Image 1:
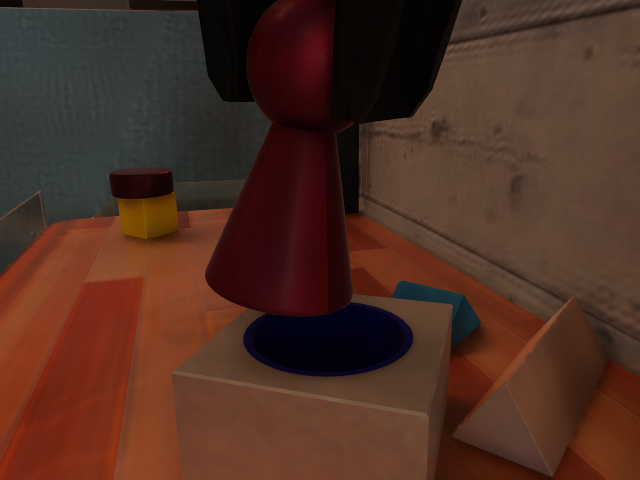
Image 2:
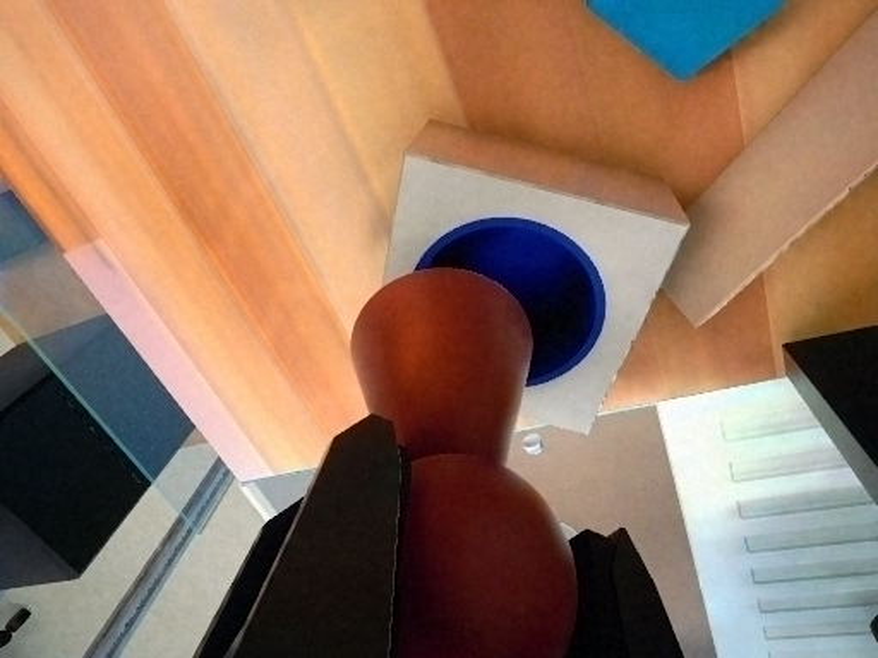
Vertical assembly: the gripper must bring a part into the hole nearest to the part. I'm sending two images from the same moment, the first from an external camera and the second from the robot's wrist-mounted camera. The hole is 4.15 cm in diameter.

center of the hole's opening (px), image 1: (327, 332)
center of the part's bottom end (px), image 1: (279, 285)
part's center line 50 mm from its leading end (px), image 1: (310, 91)
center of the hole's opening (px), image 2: (503, 310)
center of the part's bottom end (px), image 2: (441, 347)
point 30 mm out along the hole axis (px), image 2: (494, 390)
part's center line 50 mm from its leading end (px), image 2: (453, 544)
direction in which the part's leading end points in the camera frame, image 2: [-0.03, -0.53, 0.85]
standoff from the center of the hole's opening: 14 mm
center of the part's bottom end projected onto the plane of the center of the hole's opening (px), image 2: (450, 314)
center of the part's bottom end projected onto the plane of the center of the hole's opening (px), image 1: (281, 334)
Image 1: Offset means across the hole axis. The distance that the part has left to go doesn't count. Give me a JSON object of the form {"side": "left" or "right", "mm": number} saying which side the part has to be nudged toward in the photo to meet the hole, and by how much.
{"side": "right", "mm": 13}
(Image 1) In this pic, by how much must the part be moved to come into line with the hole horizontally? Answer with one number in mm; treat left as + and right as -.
-13 mm
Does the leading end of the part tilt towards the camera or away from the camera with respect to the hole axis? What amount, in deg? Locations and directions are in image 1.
away, 1°
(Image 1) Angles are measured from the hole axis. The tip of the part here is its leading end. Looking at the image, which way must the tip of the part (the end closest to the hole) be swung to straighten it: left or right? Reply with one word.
right
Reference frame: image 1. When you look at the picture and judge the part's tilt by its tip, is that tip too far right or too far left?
The tip is too far left.
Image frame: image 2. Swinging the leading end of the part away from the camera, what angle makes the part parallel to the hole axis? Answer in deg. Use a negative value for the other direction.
-2
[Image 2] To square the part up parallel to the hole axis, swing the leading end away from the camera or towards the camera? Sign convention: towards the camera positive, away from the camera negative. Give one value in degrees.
2
